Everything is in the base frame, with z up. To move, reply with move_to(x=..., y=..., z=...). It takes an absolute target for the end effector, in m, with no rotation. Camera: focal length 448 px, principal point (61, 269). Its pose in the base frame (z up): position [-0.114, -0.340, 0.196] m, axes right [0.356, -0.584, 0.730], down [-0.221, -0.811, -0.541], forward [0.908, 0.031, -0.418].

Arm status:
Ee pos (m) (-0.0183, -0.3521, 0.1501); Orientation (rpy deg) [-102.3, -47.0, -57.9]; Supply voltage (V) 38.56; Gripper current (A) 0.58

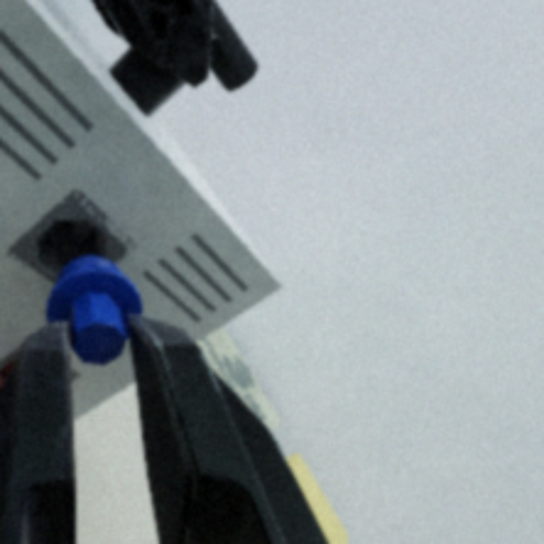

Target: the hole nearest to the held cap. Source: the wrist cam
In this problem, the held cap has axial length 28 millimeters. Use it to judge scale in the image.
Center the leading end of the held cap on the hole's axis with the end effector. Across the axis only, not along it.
move_to(x=-0.0207, y=-0.3485, z=0.1484)

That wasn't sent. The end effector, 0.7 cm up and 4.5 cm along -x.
move_to(x=-0.0633, y=-0.3521, z=0.1571)
